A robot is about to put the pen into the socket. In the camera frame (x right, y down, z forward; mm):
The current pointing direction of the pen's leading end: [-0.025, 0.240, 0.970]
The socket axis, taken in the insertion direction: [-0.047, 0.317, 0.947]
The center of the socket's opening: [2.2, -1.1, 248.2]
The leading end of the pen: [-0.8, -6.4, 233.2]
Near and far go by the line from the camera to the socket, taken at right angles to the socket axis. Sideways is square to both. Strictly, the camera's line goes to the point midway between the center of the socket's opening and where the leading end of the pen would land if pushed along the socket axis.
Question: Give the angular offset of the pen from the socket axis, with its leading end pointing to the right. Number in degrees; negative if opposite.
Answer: +1

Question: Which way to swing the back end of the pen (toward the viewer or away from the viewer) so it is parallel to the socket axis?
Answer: away

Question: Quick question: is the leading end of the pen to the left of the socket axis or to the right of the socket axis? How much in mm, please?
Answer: left, 3.7 mm
